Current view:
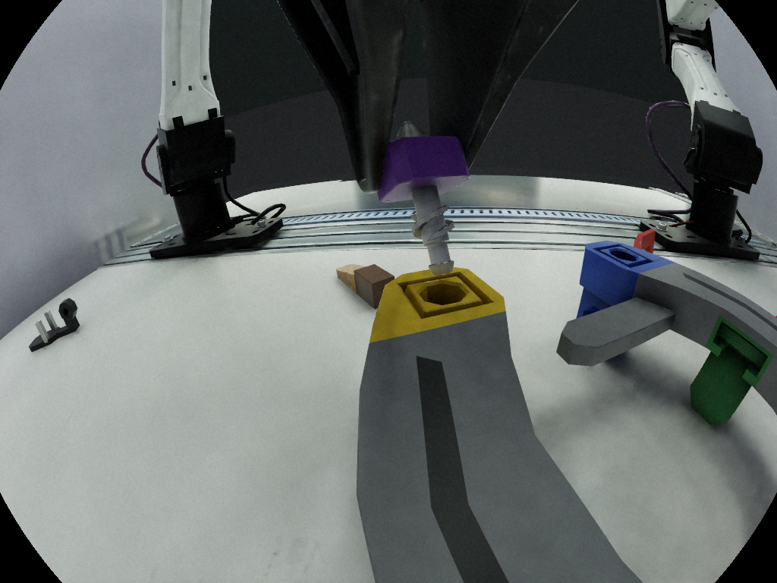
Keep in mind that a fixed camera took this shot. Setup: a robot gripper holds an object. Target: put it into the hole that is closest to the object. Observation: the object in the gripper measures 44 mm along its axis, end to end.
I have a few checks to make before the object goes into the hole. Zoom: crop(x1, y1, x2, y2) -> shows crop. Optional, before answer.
crop(340, 160, 530, 350)
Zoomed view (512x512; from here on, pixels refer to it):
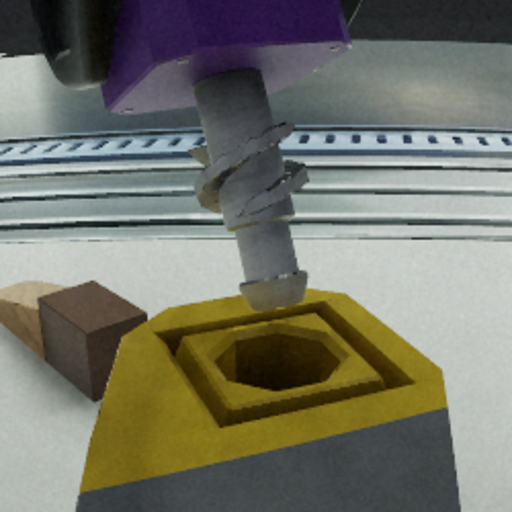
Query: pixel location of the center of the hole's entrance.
[277, 354]
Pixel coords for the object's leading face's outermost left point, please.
[247, 313]
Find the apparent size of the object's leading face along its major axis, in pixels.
63
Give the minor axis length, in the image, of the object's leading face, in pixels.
4
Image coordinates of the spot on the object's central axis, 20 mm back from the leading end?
[234, 109]
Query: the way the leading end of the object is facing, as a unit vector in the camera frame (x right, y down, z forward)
[0.22, 0.97, 0.07]
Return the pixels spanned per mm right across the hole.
9.9
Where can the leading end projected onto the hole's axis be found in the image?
[277, 308]
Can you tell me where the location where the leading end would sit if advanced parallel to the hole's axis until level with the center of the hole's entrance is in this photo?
[278, 352]
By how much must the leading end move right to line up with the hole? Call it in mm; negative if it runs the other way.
-0.1
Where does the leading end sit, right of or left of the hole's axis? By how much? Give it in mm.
0.1 mm right
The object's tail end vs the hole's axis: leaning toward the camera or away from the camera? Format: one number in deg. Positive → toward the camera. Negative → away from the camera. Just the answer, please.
-22
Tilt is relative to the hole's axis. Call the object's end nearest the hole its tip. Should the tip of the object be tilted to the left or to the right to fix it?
The tip should be tilted to the left.
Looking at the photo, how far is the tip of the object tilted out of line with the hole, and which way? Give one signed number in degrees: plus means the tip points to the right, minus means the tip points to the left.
11°
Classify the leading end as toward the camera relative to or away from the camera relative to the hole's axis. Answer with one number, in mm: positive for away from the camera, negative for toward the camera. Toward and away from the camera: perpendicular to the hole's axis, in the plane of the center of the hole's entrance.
0.4
